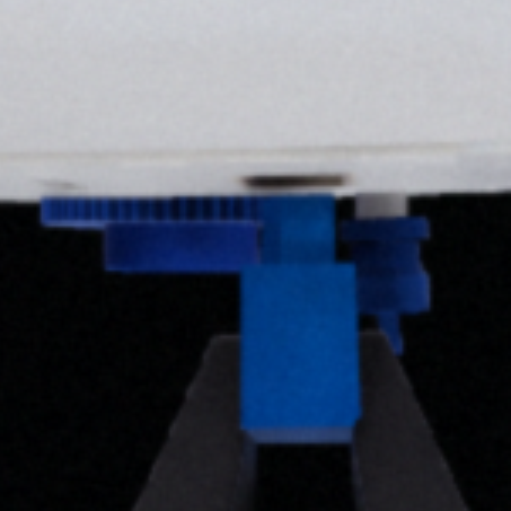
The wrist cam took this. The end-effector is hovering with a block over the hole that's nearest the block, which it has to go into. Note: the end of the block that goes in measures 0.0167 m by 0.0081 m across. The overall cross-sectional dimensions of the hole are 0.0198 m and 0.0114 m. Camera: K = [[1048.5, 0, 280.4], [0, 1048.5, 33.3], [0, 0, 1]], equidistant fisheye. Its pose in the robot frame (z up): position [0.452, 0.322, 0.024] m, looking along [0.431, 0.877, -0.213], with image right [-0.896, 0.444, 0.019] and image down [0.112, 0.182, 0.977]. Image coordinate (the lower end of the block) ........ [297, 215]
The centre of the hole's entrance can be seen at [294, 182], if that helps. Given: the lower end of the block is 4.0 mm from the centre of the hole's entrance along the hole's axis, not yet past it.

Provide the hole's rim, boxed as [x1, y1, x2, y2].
[240, 174, 343, 188]

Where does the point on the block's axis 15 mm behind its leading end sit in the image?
[299, 341]

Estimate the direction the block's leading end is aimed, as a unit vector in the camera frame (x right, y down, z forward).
[-0.01, -0.89, 0.45]

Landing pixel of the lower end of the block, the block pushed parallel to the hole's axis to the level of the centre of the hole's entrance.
[296, 182]

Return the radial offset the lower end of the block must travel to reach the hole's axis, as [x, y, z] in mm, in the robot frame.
[0.1, -0.5, 0.0]

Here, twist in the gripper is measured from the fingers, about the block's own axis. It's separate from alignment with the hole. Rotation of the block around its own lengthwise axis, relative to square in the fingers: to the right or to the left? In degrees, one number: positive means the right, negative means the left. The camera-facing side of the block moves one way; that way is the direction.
2.6

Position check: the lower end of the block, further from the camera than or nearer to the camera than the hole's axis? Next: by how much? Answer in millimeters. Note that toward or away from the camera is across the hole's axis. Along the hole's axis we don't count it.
Unclear from this view: somewhere between 18.0 mm nearer and 5.0 mm further. A closer look or another angle would help.

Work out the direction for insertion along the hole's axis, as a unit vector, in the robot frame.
[0.00, 0.00, -1.00]

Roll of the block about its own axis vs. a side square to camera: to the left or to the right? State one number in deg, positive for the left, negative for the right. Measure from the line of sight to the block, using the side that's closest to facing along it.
-0.8

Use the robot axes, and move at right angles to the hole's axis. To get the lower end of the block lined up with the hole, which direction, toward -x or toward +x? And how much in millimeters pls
0.1 mm +x

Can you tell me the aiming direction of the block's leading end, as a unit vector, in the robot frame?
[0.10, 0.23, -0.97]

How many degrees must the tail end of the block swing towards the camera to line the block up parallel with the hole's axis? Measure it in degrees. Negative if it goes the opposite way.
-14.4

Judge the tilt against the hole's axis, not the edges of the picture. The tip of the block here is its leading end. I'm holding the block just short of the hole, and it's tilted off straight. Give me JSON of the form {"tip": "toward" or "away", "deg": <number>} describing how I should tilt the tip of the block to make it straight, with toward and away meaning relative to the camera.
{"tip": "toward", "deg": 14.4}

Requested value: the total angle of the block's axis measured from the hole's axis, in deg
14.4
